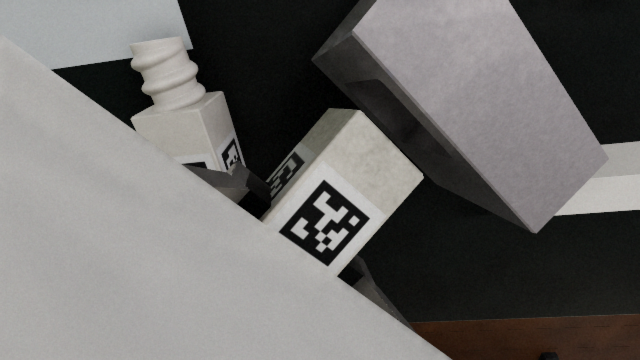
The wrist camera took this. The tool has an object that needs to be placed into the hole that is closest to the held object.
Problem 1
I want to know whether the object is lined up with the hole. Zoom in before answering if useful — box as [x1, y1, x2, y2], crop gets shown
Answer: [260, 40, 500, 280]
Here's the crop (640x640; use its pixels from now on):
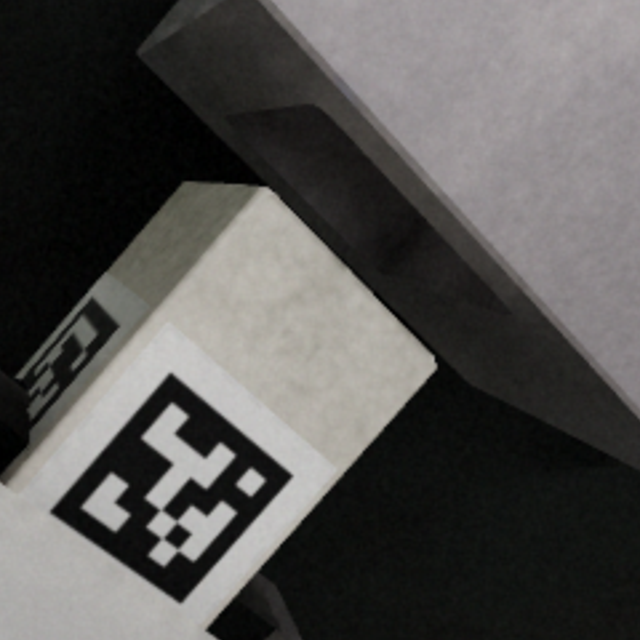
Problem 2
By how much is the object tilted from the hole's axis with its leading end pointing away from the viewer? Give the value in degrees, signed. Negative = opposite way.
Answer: +3
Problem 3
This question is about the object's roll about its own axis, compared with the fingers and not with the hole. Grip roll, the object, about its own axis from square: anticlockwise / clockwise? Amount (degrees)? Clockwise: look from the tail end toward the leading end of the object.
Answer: clockwise, 1°
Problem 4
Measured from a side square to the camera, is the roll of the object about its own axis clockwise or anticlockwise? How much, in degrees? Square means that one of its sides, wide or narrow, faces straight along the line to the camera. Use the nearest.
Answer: clockwise, 23°
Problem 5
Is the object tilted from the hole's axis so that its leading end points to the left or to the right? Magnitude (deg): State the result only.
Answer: 0°
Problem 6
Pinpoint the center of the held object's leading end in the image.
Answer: [302, 262]
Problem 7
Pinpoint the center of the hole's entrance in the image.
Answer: [354, 206]
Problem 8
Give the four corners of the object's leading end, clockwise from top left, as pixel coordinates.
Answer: [185, 177], [266, 182], [443, 365], [326, 315]
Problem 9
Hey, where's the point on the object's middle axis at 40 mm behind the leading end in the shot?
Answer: [94, 502]
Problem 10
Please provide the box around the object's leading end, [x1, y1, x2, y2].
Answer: [185, 177, 443, 365]
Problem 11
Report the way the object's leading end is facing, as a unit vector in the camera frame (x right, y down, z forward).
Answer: [0.65, -0.76, -0.04]
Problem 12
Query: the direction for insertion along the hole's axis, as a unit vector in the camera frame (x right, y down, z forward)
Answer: [0.65, -0.75, -0.09]
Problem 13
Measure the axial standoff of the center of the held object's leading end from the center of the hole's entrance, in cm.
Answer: 0.91 cm
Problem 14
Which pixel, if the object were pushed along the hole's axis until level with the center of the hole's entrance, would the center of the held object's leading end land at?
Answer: [351, 206]
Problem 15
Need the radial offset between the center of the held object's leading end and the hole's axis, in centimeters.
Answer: 0.06 cm
